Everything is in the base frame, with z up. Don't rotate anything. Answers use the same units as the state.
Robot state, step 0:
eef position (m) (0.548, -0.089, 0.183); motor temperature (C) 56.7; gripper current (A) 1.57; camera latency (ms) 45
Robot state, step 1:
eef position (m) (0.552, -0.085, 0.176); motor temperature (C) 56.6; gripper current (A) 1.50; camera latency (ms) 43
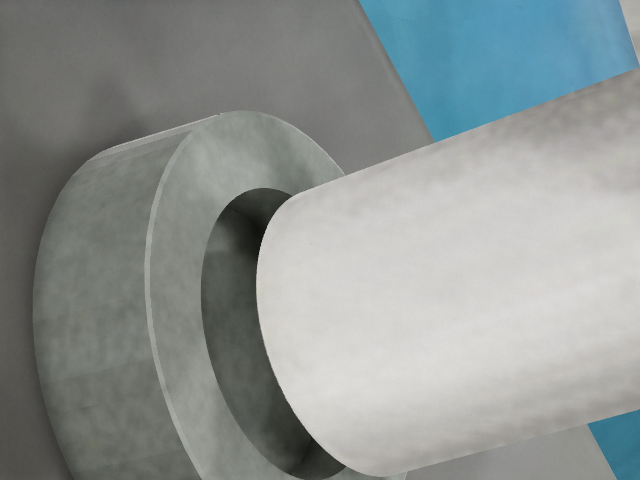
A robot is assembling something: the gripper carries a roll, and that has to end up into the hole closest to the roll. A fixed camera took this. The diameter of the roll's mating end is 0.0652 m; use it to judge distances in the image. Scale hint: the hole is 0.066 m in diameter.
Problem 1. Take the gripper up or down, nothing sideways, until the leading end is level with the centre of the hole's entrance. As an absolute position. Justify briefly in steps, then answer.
Now at (0.552, -0.085, 0.176)
Move by (0.000, 0.000, -0.013)
x: 0.552 + 0.000 = 0.552
y: -0.085 + 0.000 = -0.085
z: 0.176 - 0.013 = 0.163
So: (0.552, -0.085, 0.163)
